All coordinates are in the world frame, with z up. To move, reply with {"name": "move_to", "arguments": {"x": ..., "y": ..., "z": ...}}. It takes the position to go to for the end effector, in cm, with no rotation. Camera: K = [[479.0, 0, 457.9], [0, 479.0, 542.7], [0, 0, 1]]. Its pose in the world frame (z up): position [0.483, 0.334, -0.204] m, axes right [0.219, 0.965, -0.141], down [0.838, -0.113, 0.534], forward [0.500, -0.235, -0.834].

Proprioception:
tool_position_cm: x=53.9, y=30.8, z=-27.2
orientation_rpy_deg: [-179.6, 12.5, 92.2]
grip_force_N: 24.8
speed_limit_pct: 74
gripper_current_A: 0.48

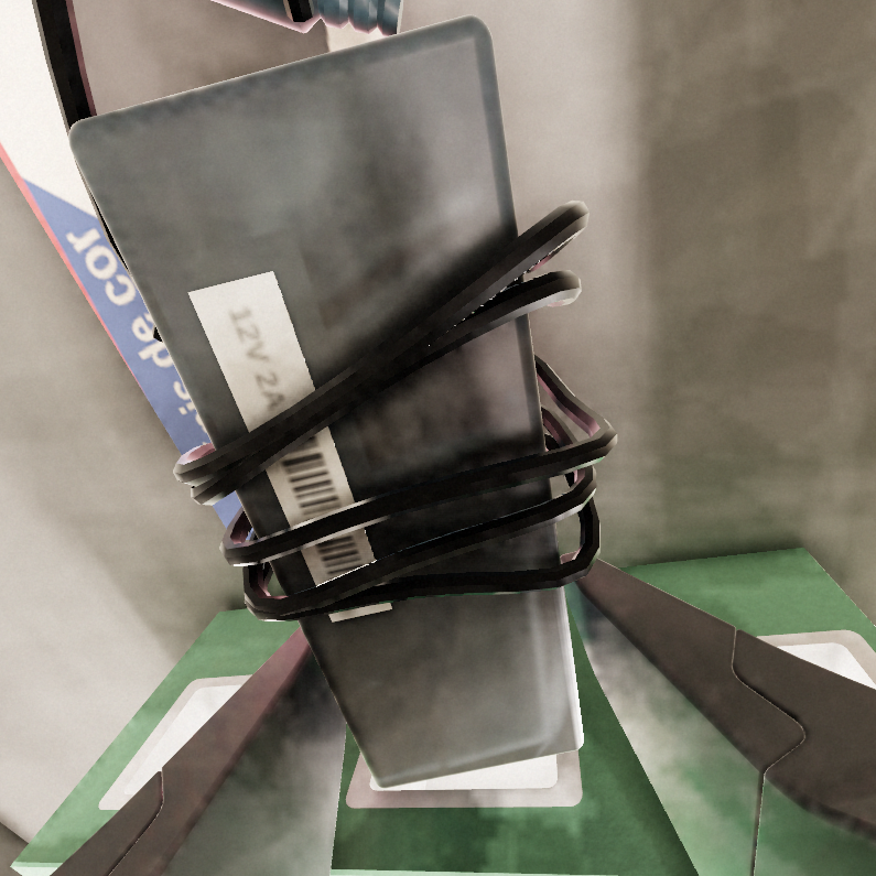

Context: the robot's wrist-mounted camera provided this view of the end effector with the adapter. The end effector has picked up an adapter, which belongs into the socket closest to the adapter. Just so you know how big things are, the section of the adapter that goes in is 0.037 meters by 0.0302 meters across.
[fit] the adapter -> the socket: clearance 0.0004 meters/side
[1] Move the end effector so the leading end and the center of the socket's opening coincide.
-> {"name": "move_to", "arguments": {"x": 54.9, "y": 30.4, "z": -27.7}}
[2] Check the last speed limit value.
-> 74%
